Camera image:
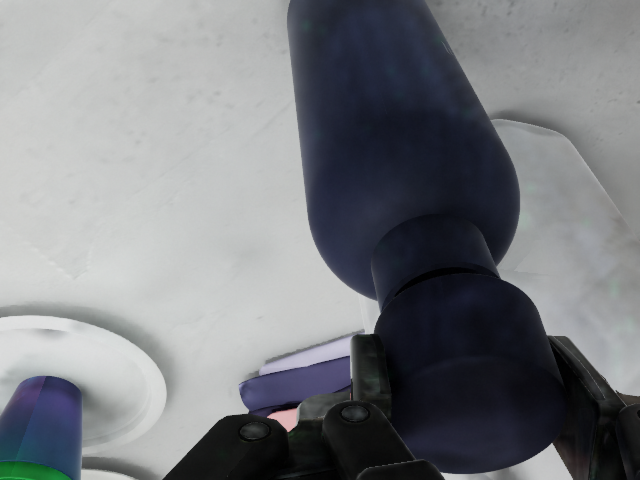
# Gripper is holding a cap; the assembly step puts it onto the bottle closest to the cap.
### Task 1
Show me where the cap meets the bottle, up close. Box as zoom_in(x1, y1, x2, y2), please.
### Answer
zoom_in(270, 120, 630, 480)
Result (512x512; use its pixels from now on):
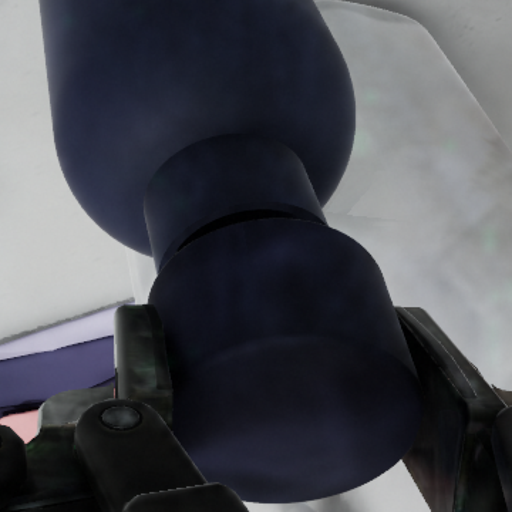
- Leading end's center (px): [263, 304]
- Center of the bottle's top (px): [246, 267]
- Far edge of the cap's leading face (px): [285, 377]
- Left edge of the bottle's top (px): [160, 292]
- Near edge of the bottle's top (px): [227, 206]
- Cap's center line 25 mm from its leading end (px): [286, 418]
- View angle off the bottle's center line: 49 degrees
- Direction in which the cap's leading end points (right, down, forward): [0.02, -0.62, 0.79]
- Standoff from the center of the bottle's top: 19.1 mm
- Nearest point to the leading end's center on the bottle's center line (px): [269, 341]
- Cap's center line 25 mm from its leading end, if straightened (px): [300, 421]
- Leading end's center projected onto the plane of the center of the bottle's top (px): [240, 230]
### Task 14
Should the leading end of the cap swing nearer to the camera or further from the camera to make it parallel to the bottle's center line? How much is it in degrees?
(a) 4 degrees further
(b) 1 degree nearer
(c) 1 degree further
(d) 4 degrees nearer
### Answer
d
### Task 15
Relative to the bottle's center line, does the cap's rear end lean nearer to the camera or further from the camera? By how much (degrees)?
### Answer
Nearer, 4 degrees
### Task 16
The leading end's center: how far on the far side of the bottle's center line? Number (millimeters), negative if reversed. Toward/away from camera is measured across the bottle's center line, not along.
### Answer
-11.1
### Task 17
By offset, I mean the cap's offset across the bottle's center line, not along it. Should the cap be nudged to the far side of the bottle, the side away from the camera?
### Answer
Yes
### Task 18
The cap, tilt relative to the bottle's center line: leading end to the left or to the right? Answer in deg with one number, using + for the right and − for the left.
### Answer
+5
